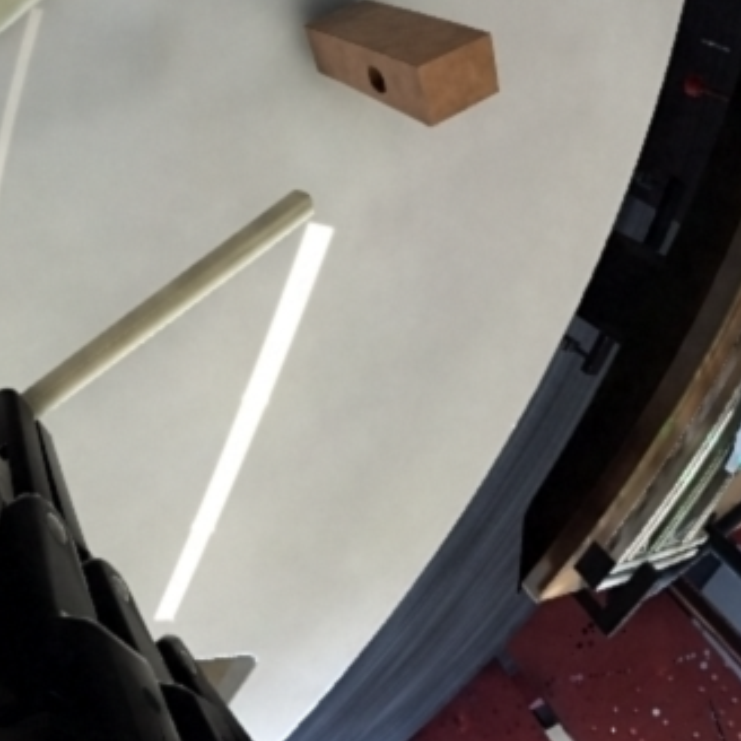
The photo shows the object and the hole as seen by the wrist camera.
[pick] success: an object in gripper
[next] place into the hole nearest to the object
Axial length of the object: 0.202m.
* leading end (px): (305, 200)
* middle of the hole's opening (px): (376, 79)
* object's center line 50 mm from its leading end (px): (134, 330)
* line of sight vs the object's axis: 60°
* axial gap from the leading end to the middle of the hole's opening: 32.3 mm
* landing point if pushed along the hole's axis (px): (414, 141)
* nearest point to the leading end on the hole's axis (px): (266, 134)
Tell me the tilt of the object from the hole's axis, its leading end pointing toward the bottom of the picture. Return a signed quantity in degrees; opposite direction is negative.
-6
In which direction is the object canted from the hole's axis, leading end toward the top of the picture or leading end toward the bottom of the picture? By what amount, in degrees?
up, 6°
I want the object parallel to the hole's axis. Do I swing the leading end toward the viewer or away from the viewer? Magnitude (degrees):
toward, 16°
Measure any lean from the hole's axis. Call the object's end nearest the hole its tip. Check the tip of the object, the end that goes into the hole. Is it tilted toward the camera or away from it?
Away from it
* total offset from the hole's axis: 18.2 mm
